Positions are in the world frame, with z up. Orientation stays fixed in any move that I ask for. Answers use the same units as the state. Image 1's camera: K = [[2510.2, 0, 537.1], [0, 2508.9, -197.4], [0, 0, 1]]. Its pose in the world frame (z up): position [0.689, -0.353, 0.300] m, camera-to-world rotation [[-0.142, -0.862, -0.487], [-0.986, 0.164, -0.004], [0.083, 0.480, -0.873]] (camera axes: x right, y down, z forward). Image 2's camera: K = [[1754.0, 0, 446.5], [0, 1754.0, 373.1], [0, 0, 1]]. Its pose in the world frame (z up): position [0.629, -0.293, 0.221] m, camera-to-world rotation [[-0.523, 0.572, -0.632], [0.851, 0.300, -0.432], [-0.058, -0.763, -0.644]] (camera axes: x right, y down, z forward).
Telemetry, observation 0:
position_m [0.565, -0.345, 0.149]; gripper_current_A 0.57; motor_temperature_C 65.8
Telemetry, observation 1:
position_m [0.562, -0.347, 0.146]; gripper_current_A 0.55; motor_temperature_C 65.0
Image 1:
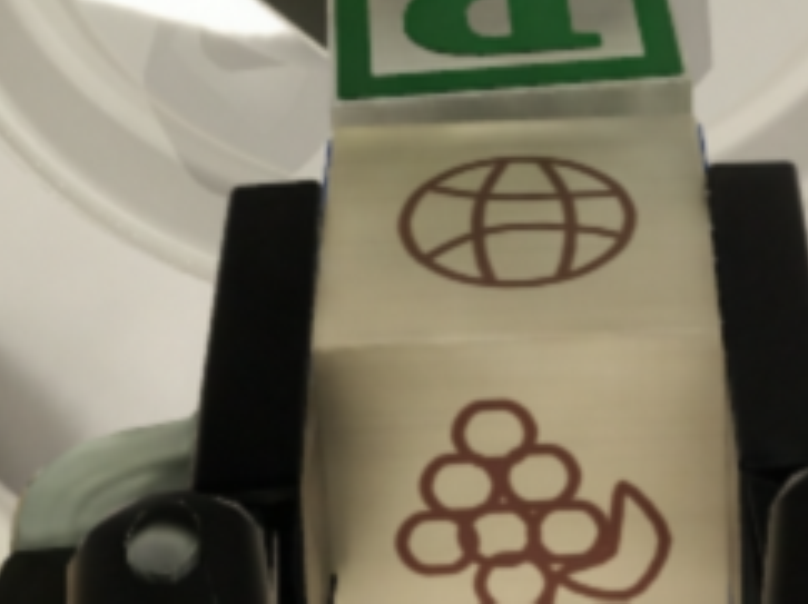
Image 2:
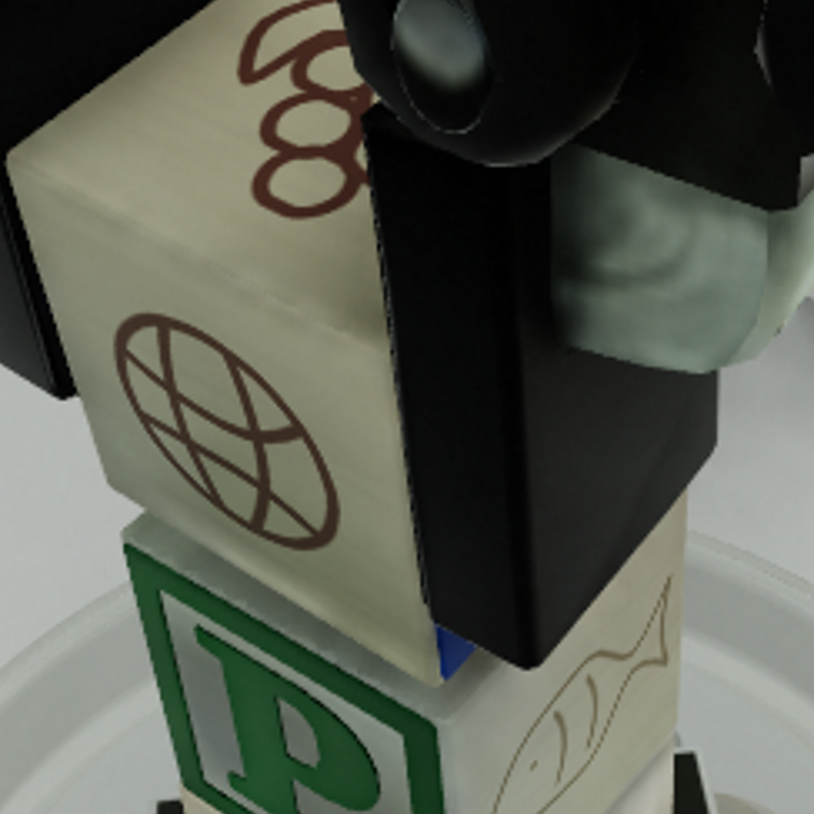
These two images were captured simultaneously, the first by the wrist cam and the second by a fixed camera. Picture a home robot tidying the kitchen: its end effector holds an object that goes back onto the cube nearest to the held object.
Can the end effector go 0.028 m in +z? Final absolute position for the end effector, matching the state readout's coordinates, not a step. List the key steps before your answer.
Now at [0.562, -0.347, 0.146]
Move by [0.000, 0.000, 0.028]
x: 0.562 + 0.000 = 0.562
y: -0.347 + 0.000 = -0.347
z: 0.146 + 0.028 = 0.174
Answer: [0.562, -0.347, 0.174]
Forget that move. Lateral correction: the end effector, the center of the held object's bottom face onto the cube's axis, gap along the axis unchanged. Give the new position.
[0.562, -0.347, 0.146]
